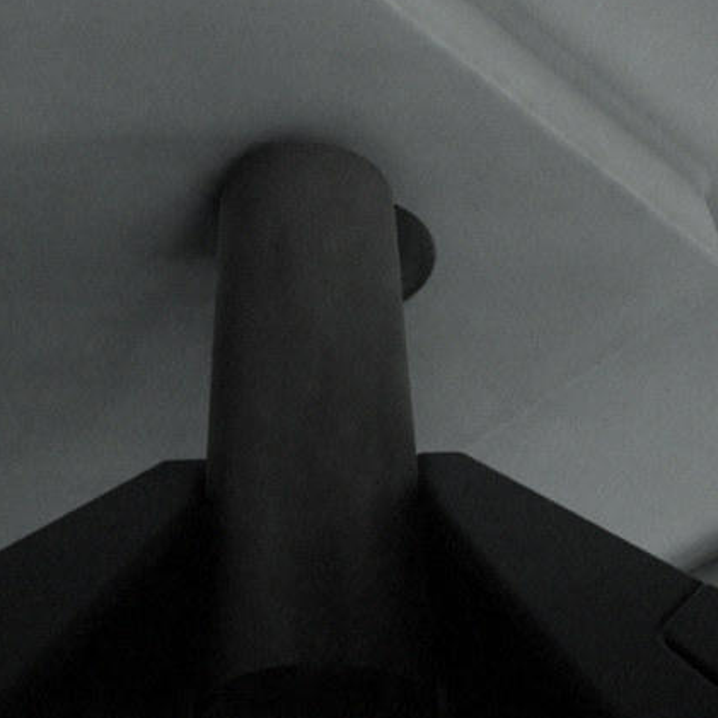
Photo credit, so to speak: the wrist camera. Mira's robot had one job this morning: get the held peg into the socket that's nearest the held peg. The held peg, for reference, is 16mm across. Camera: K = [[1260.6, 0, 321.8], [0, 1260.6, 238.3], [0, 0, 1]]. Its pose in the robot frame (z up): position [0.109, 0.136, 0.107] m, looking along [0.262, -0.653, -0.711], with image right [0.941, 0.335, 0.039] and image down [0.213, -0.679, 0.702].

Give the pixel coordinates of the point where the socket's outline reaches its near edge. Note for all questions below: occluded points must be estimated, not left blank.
[346, 198]
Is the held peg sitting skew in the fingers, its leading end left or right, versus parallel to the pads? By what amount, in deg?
0°
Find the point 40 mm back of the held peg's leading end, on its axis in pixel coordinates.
[314, 598]
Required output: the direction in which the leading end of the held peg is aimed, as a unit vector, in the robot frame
[0.01, 0.01, -1.00]
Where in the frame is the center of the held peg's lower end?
[307, 204]
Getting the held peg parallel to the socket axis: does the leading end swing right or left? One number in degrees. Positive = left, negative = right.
1
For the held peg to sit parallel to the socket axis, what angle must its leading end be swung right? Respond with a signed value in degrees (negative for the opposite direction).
-1
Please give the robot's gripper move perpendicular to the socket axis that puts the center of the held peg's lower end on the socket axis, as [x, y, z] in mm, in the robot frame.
[7.0, -7.3, 0.0]
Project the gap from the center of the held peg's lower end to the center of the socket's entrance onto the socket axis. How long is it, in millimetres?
1.6 mm
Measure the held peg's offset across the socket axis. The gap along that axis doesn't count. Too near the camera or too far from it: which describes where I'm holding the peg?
Too near the camera.
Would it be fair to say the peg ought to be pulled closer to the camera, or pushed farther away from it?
pushed
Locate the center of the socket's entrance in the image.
[349, 261]
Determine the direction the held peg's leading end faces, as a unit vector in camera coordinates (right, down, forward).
[-0.02, -0.71, 0.71]
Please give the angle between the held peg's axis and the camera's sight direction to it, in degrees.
44°
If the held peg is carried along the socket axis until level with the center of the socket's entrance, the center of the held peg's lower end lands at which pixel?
[306, 193]
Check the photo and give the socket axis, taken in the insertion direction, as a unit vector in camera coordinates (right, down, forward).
[-0.04, -0.70, 0.71]
